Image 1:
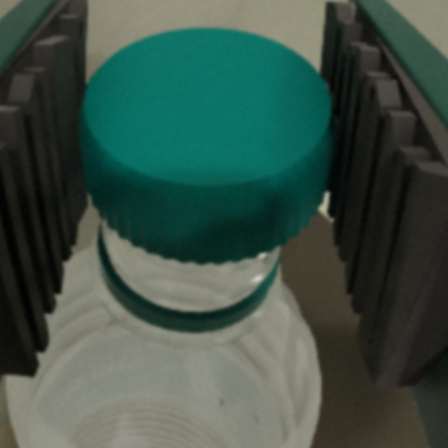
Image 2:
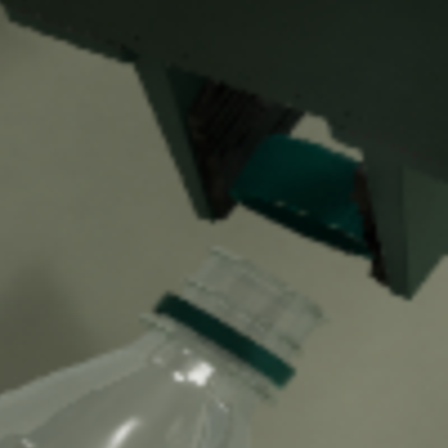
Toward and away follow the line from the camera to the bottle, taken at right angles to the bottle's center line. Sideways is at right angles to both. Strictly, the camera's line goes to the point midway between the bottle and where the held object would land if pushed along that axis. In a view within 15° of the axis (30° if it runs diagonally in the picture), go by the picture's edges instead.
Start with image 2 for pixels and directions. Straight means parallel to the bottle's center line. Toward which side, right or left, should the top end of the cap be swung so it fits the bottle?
right
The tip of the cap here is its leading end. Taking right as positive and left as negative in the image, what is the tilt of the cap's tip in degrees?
7°
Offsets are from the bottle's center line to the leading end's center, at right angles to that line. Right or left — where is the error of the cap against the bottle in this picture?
Left
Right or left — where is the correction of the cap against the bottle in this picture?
Right
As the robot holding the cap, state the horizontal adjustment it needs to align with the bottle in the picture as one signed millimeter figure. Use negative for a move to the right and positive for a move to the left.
-2 mm
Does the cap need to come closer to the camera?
No.
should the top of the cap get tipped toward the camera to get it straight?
yes
